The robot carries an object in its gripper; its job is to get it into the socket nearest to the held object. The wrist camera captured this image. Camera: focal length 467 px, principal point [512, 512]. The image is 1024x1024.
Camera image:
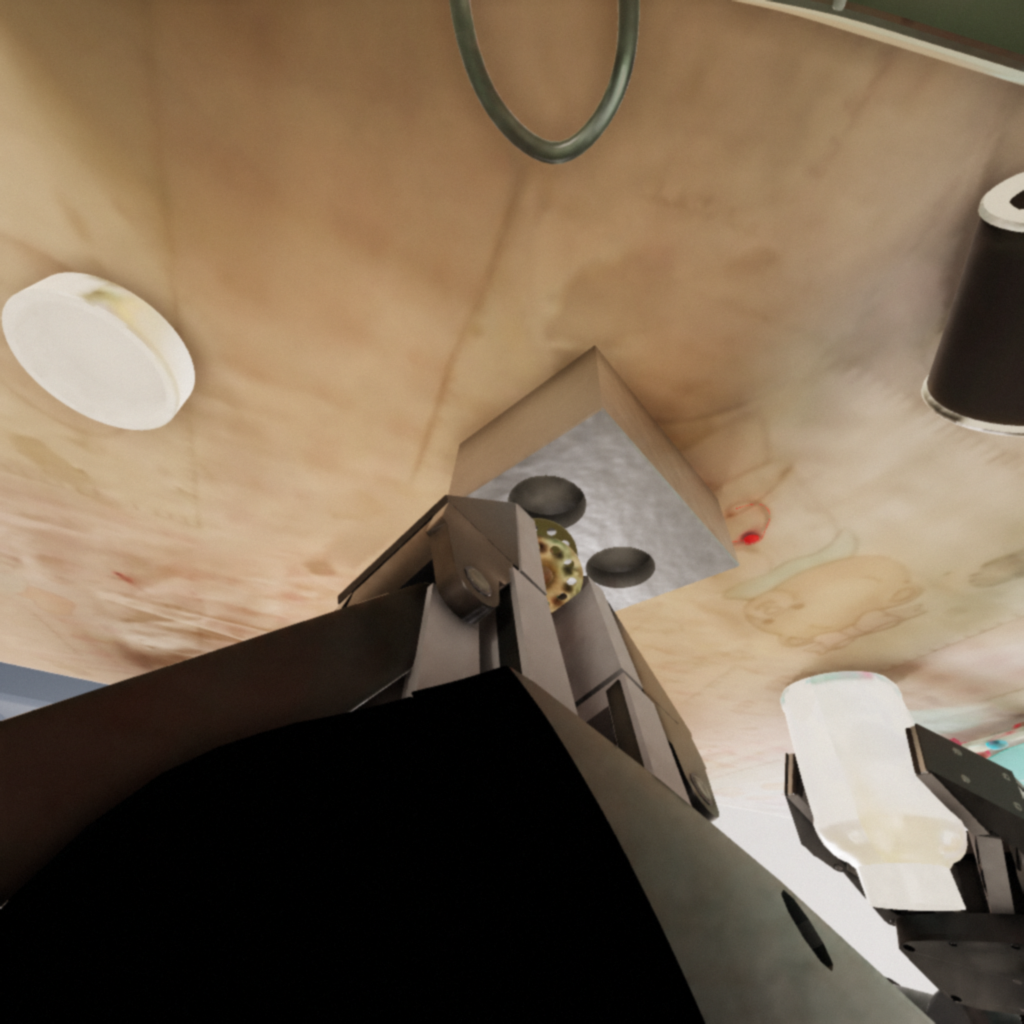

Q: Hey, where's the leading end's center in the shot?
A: [537, 555]
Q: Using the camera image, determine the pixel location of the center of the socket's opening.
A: [546, 504]
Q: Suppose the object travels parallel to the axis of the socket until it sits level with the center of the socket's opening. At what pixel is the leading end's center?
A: [539, 504]
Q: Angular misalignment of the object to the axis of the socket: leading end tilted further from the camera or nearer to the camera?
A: Further
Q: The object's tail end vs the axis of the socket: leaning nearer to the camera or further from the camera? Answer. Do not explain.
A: Nearer
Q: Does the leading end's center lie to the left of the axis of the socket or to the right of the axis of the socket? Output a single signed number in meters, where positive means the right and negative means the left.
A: -0.0020
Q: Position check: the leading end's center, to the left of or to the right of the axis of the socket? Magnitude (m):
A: 0.0020 m left
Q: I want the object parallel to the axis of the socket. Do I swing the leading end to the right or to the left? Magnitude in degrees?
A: 1° right
